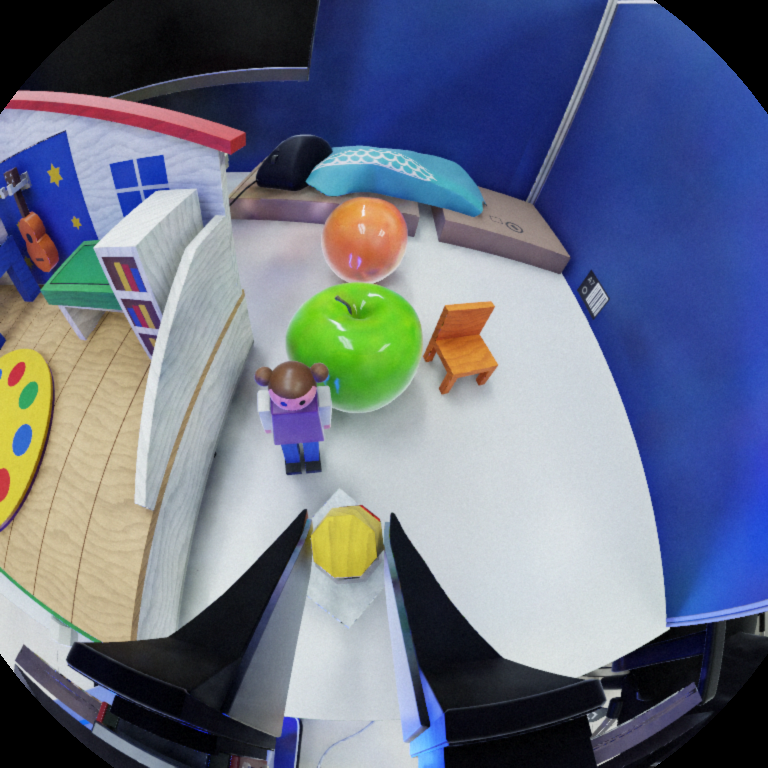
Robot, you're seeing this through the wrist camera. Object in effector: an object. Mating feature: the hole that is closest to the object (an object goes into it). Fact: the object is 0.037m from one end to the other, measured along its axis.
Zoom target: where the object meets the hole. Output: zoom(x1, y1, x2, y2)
zoom(280, 460, 440, 620)
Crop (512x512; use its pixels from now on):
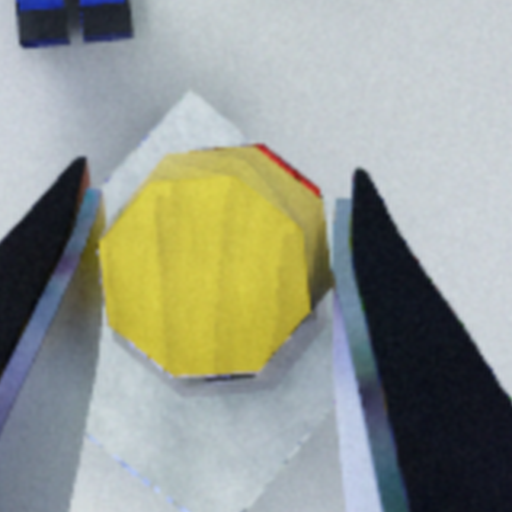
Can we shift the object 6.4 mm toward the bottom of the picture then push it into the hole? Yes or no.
No. Swing the object's rear end 9° to the right and 14° toward the top of the picture, pivoting on its leading end. Then make that move, and push it straight in.
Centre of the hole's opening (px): (216, 291)
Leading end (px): (237, 230)
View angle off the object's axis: 8°
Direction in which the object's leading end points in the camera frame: [-0.01, 0.33, 0.94]
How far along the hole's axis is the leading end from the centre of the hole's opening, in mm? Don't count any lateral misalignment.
Hard to tell when looking along the axis: about 17 to 33 mm. A look from the side would help.
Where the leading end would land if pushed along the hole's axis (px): (224, 247)
